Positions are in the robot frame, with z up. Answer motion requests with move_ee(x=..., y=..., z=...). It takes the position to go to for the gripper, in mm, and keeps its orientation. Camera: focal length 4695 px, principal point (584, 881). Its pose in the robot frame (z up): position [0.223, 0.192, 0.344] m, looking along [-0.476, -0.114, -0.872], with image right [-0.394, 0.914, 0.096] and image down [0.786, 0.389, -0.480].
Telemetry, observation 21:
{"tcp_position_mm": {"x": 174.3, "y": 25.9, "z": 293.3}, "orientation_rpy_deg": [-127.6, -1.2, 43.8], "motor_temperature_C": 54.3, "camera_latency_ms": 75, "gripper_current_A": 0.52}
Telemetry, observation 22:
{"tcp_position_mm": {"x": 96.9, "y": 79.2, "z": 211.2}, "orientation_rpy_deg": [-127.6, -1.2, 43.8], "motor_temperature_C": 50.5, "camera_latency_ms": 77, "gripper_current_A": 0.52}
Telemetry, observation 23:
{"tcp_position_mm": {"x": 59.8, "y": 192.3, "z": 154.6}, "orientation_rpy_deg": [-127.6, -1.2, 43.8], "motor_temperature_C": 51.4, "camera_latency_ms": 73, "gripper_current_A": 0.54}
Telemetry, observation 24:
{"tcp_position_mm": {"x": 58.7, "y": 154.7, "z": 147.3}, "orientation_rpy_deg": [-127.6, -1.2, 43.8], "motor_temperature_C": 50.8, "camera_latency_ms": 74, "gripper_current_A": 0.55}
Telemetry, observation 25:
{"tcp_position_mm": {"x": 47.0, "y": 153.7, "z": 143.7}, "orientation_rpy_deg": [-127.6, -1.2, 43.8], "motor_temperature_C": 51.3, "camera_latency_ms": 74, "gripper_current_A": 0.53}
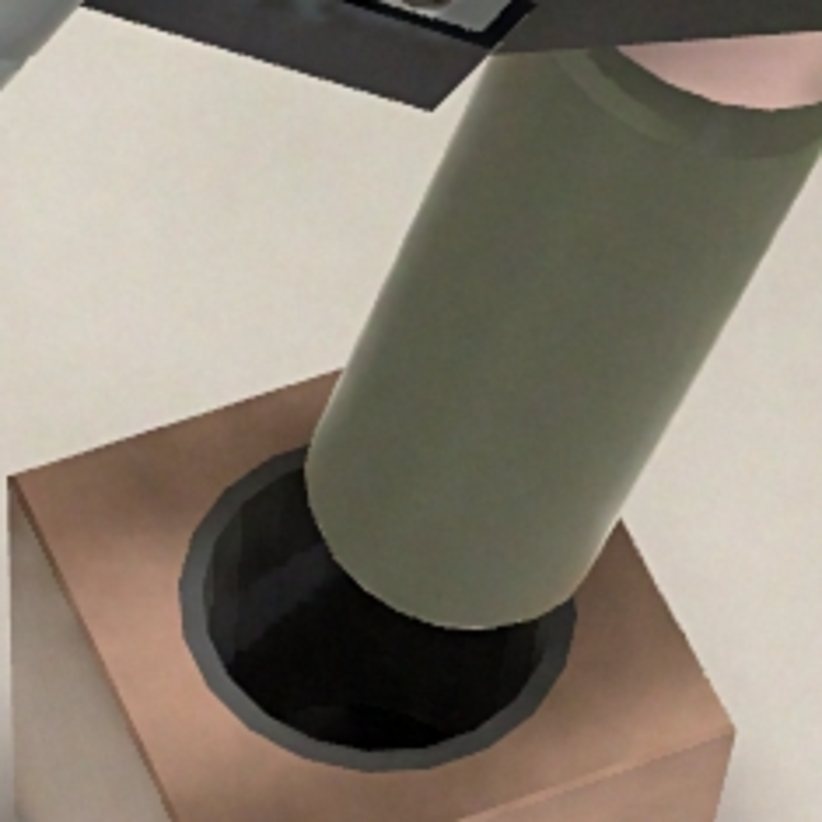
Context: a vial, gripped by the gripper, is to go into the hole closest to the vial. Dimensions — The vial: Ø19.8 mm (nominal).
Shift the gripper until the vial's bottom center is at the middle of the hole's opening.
move_ee(x=49.5, y=150.8, z=135.4)
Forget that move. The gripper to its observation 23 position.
move_ee(x=59.8, y=192.3, z=154.6)
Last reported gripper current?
0.53 A
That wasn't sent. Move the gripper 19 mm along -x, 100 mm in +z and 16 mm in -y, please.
move_ee(x=28.0, y=137.7, z=243.7)
